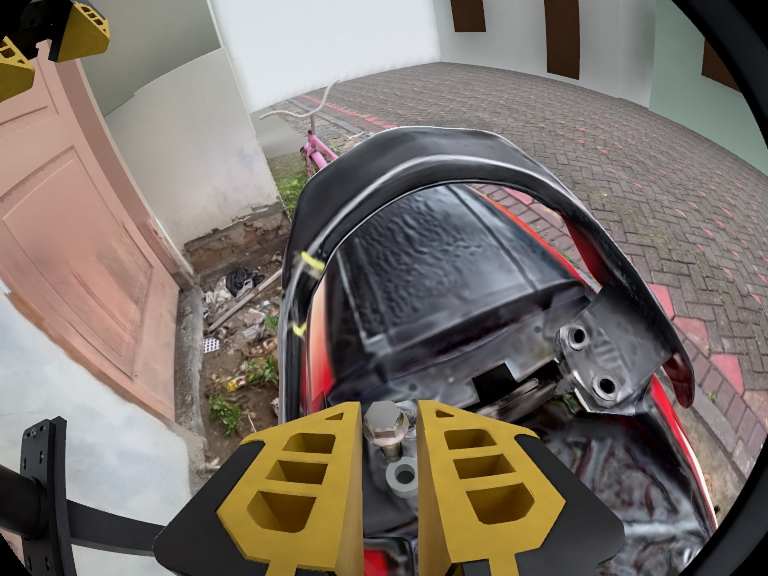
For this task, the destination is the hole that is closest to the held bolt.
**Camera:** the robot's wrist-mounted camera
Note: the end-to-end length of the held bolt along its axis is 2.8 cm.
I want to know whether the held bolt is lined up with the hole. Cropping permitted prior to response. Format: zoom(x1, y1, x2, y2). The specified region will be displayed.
zoom(350, 400, 460, 510)
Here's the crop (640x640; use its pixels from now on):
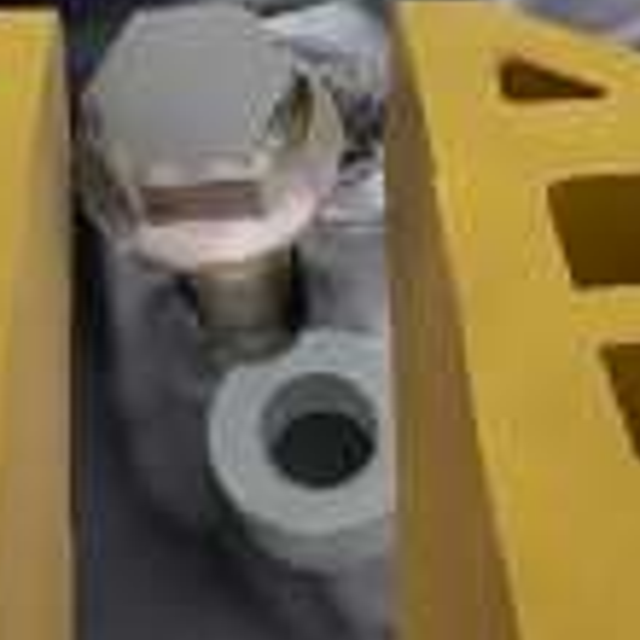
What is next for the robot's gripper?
Swing the held bolt's top 2° to the right and 12° toward the bottom of the picture, pivoting on its bottom. Shift the held bolt 3.4 mm to the right and 3.8 mm toward the bottom of the picture. Then push it straight in.
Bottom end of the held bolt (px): (251, 320)
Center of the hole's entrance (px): (318, 430)
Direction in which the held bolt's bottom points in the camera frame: [0.12, 0.81, 0.58]
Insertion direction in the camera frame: [0.08, 0.68, 0.73]
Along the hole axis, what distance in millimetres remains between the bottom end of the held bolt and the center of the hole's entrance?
Can't tell exactly when looking along the axis: probably 17 to 31 mm. A side view would settle it.
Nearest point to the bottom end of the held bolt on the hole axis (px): (310, 379)
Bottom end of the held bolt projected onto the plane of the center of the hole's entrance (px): (268, 380)
